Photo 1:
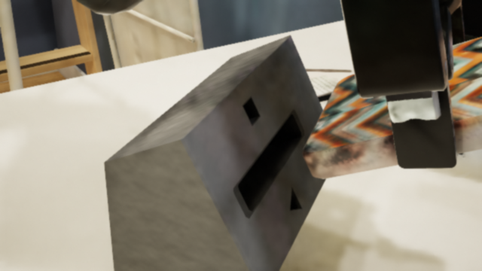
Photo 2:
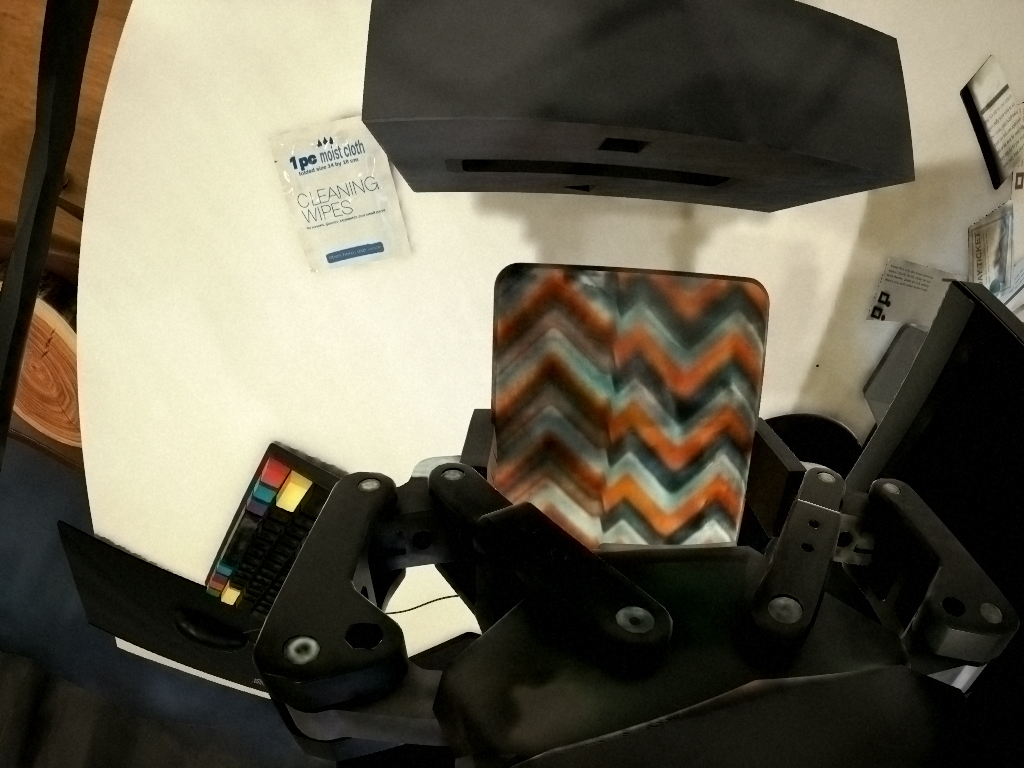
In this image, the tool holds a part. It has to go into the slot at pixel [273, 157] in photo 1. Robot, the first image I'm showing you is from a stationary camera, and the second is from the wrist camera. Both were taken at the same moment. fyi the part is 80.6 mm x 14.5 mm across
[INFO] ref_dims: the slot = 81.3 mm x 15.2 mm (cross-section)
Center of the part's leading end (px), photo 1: (325, 125)
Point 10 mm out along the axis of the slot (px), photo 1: (290, 153)
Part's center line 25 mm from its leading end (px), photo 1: (372, 113)
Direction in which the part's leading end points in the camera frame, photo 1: [-0.82, 0.21, 0.53]
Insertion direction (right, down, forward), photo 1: [-0.82, 0.23, 0.52]
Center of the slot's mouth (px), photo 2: (599, 170)
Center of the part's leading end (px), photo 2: (636, 268)
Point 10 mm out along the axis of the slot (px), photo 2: (599, 202)
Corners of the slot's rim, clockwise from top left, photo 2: (460, 159), (733, 178), (713, 186), (463, 171)
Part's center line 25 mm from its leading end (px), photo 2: (631, 354)
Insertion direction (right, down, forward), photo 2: [0.01, -0.98, -0.18]
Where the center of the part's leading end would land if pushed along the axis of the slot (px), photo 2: (636, 167)
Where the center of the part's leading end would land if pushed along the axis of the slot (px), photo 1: (275, 138)

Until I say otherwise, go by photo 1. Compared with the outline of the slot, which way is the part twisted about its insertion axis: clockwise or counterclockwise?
It's twisted counterclockwise.

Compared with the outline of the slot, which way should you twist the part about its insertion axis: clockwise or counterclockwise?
Twist it clockwise.

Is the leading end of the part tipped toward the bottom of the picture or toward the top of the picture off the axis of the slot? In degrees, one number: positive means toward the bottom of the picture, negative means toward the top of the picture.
-1

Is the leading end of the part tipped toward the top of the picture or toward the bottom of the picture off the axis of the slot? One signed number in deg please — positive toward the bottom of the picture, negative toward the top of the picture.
-1

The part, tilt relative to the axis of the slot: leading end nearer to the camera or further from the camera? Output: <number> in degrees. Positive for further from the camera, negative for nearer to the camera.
1

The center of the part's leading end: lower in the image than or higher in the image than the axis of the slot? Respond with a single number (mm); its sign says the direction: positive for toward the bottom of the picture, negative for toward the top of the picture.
-9.5

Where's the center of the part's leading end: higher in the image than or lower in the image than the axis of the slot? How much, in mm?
Higher, 9.5 mm

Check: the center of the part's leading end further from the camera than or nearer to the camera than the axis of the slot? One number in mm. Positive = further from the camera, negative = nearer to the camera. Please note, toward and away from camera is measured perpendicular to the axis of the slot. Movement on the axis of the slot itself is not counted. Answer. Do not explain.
6.6

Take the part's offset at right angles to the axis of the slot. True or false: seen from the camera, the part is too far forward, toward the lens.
False

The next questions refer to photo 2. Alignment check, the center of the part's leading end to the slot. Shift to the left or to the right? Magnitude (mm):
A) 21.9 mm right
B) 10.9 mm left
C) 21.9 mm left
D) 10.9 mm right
B

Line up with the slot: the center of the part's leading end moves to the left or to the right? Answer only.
Left
